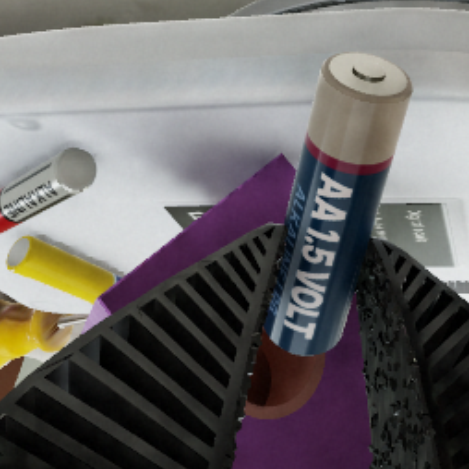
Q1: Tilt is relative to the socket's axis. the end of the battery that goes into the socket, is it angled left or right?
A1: right

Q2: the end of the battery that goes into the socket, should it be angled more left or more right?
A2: left

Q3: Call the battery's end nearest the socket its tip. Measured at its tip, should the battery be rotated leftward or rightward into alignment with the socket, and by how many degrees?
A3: Leftward, 6°

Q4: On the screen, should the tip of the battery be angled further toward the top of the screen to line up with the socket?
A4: Yes

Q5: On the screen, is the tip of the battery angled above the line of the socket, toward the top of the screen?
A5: No

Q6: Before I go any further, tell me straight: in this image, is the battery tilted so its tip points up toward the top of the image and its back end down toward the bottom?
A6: No
